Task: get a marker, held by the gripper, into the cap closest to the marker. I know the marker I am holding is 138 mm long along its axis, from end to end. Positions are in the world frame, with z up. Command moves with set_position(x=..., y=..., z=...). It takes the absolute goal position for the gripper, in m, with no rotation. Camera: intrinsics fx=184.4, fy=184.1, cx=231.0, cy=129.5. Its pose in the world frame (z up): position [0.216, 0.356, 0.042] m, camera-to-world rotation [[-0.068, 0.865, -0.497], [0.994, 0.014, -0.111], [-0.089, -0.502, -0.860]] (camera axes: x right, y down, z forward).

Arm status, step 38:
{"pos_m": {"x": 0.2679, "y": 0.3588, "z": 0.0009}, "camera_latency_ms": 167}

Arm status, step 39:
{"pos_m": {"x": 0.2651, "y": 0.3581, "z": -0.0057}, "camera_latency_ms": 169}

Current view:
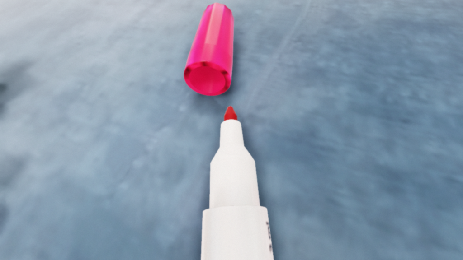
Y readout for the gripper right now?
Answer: 0.3581
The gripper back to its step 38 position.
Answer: set_position(x=0.2679, y=0.3588, z=0.0009)
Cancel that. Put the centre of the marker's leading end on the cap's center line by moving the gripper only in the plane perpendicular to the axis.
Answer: set_position(x=0.2651, y=0.3495, z=-0.0032)
